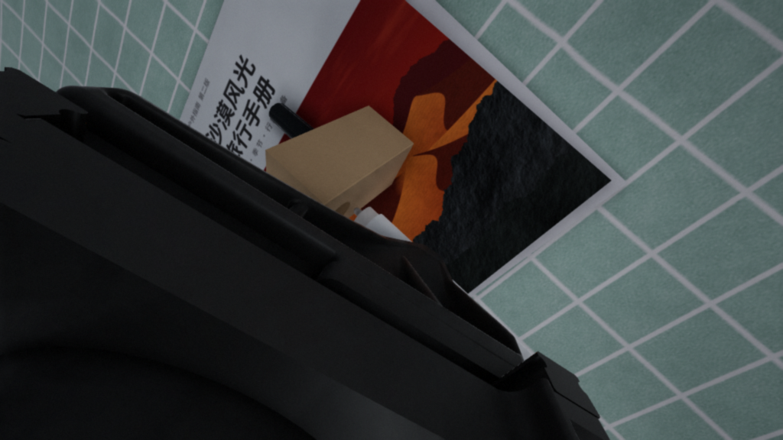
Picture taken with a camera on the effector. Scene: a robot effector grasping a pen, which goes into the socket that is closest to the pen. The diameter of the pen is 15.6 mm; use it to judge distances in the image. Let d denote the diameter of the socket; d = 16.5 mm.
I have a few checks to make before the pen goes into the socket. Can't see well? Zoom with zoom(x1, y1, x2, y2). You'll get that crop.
zoom(300, 160, 400, 260)
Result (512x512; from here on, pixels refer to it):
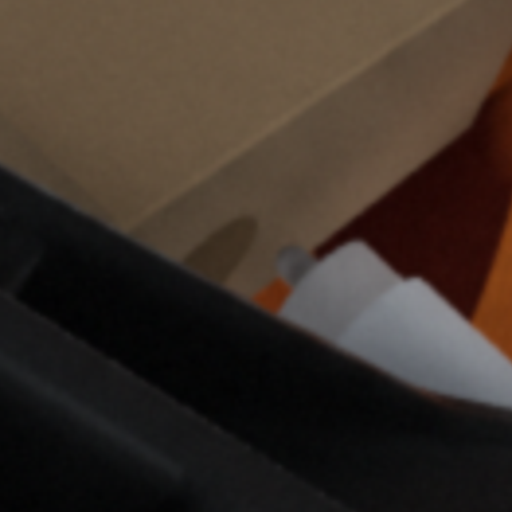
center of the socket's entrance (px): (199, 277)
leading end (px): (280, 250)
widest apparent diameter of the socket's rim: 164 px
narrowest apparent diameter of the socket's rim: 46 px
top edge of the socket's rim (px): (255, 217)
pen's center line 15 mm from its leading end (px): (381, 346)
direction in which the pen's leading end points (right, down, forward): [-0.72, -0.66, 0.22]
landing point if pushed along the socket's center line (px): (258, 230)
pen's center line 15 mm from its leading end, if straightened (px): (385, 346)
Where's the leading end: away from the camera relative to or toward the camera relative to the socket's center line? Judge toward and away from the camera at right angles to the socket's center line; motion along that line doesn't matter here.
away
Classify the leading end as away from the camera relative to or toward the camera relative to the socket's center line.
away
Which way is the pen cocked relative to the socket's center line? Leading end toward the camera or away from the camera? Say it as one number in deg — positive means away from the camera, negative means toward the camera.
6
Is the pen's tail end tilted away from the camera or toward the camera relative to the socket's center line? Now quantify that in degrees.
toward, 6°
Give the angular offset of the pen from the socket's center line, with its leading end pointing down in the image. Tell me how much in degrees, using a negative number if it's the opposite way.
-1
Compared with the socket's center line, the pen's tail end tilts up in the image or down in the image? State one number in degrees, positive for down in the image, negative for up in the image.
1
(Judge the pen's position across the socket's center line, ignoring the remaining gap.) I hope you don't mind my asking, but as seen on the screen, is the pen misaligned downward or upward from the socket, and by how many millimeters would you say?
Upward, 8 mm
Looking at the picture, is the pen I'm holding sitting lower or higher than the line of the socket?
higher
